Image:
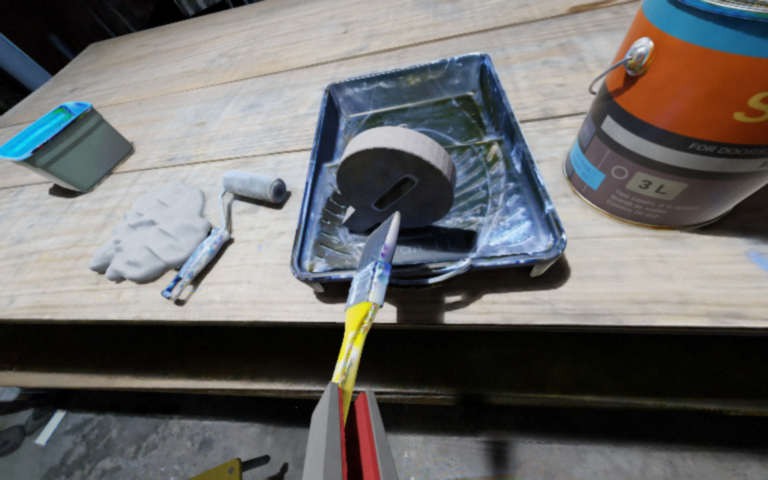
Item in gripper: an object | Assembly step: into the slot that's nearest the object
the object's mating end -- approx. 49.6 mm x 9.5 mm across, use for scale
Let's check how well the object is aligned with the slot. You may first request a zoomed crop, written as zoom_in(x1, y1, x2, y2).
zoom_in(200, 170, 510, 480)
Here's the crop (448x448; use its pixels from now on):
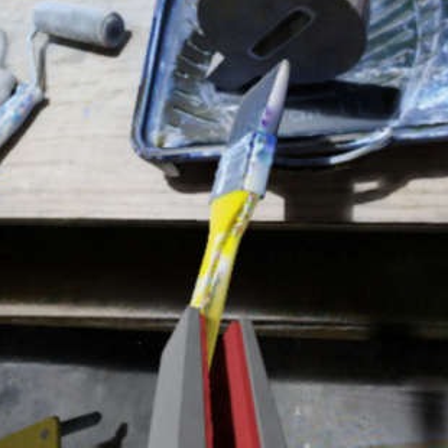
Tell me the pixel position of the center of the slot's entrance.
(278, 36)
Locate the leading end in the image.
(265, 79)
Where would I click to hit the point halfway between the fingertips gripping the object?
(207, 345)
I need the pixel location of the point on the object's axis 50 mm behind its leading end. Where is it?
(242, 165)
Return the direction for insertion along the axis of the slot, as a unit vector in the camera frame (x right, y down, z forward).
[0.24, -0.85, 0.47]
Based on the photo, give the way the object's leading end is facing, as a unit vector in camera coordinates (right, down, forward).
[0.21, -0.85, 0.49]
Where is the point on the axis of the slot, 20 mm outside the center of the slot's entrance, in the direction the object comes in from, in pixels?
(270, 65)
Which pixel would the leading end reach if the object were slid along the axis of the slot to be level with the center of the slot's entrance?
(275, 44)
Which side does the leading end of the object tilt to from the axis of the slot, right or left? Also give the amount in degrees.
Left, 1°
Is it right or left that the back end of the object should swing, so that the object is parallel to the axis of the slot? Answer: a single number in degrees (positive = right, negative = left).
-1
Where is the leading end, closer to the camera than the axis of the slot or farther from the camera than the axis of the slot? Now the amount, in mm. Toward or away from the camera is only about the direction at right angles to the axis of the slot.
Farther, 9 mm
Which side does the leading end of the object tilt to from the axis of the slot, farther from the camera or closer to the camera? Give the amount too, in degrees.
Farther, 1°
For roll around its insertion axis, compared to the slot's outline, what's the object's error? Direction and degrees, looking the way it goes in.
Counterclockwise 4°
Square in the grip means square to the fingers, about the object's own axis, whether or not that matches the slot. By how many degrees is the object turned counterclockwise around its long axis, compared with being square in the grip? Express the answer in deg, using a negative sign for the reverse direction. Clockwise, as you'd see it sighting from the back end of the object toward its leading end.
-1
